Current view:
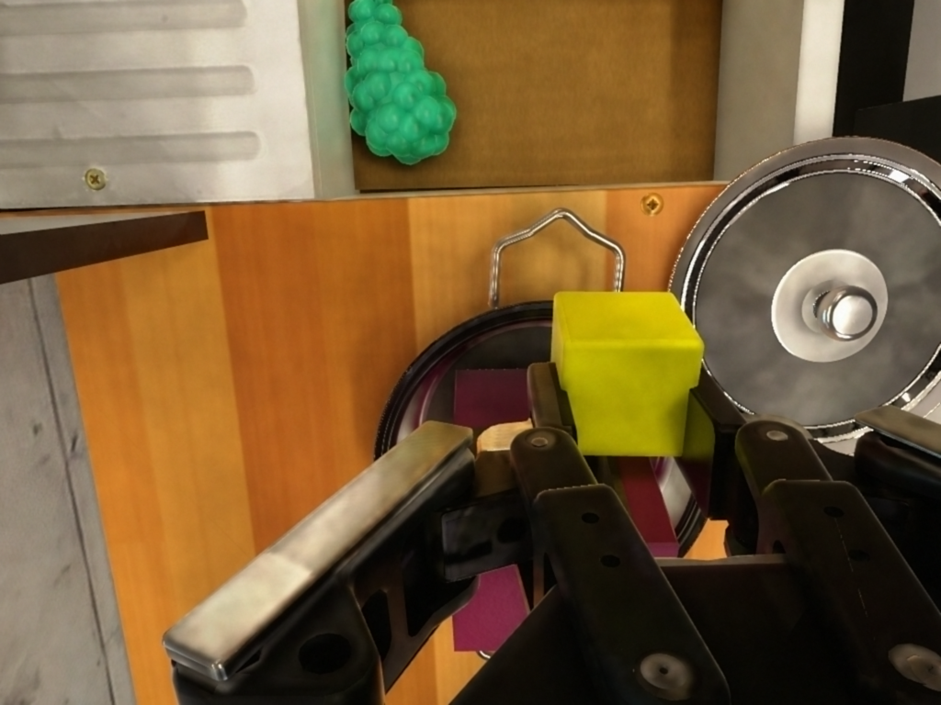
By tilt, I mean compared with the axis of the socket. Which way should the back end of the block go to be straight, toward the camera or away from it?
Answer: Toward the camera, by 5°.

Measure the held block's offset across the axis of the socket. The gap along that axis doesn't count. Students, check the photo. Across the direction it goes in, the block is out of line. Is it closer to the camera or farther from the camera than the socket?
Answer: Farther

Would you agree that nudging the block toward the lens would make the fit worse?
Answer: No

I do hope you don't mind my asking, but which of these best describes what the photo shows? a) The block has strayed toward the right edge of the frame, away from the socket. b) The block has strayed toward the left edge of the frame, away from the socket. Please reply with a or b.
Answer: a

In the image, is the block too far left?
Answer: No
